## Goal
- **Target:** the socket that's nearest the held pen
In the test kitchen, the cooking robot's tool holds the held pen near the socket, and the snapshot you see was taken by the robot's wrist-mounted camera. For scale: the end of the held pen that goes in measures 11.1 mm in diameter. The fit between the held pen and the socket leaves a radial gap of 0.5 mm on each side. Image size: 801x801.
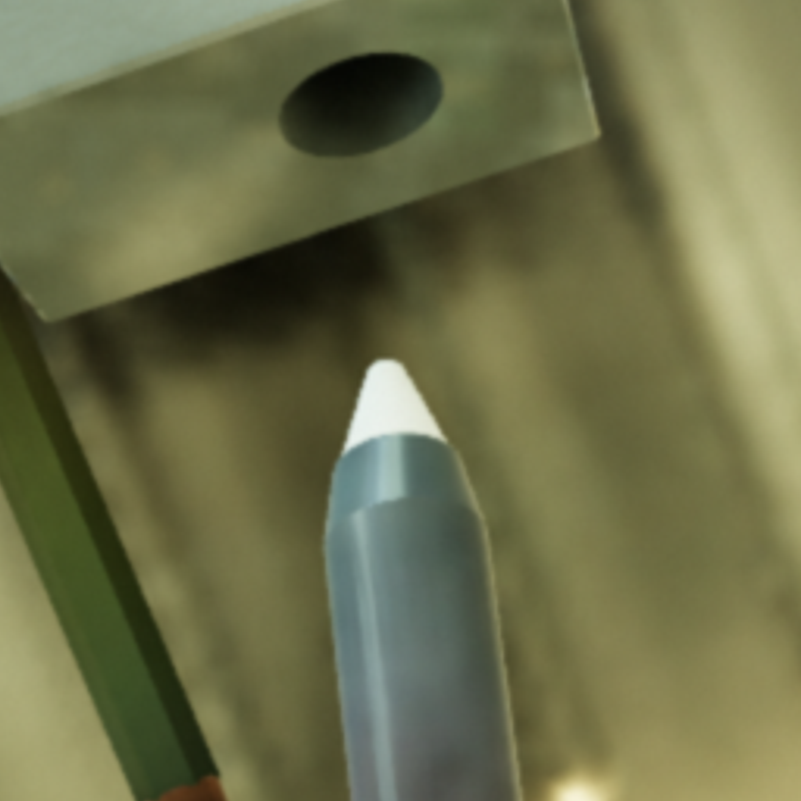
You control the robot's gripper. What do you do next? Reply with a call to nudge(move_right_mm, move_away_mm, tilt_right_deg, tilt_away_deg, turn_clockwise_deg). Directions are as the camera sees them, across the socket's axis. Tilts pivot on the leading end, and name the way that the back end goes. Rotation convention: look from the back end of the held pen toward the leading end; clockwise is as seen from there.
nudge(3.2, -0.5, 7, 9, 0)
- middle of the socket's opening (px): (361,106)
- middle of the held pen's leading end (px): (385,368)
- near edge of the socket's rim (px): (348,57)
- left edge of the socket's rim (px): (279,130)
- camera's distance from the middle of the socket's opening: 18.3 cm
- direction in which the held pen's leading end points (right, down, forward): [-0.11, -0.93, 0.34]
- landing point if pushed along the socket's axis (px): (319,122)
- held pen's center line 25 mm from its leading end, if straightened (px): (474,697)
